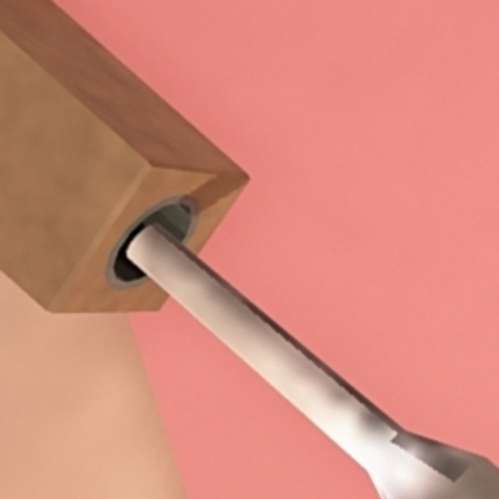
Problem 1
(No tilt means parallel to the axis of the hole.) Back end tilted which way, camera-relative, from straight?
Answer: Away from the camera.

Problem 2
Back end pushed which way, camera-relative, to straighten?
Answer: Toward the camera.

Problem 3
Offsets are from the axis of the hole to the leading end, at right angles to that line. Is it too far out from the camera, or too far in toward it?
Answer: Too far in toward the camera, 3 mm.
